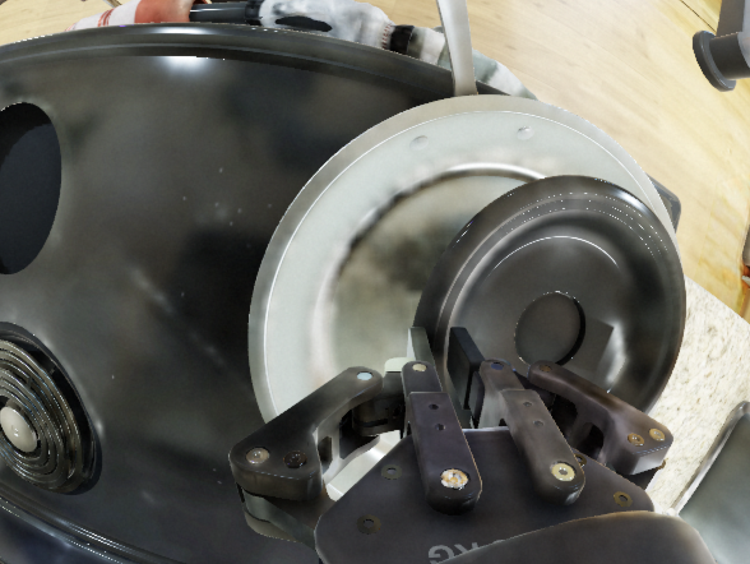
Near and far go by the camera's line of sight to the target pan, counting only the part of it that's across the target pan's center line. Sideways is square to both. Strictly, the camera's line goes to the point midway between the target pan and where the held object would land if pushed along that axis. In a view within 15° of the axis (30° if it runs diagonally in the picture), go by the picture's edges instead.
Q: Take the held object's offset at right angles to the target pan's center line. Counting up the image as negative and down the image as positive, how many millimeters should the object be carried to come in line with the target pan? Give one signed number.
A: +24 mm

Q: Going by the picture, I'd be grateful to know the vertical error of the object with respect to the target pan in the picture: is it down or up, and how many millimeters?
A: Up, 24 mm

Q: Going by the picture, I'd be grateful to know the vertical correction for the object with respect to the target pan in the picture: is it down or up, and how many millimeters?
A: Down, 24 mm

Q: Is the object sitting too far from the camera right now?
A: Yes

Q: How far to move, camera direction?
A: 6 mm toward the camera.

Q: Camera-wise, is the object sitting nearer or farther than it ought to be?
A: farther
